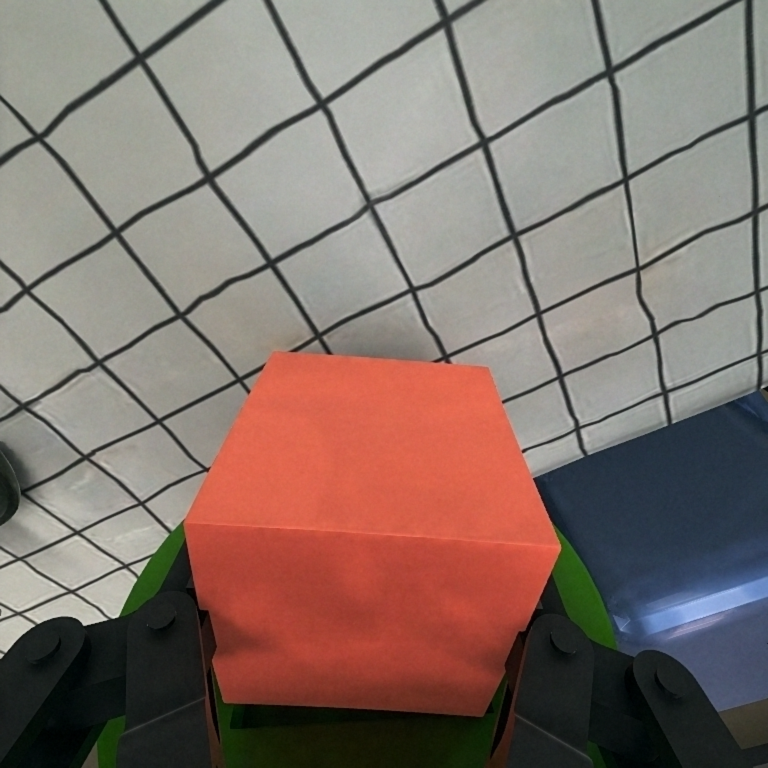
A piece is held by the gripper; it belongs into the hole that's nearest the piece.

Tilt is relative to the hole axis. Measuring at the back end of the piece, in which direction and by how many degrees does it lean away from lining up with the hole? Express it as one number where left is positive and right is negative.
-3°

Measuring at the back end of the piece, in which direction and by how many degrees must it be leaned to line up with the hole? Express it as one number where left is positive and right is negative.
+3°

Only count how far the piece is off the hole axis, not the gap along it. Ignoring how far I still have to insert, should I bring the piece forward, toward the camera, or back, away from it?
I should bring it back.

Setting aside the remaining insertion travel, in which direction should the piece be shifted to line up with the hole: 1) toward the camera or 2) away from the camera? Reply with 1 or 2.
2

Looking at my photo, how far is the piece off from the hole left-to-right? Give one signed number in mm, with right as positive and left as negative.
-1.4 mm

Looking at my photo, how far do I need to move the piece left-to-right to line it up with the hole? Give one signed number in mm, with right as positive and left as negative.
+1.4 mm

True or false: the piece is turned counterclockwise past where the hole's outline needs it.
False

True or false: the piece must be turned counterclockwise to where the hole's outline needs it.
True

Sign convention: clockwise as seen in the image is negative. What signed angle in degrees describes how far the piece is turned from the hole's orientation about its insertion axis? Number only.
-4
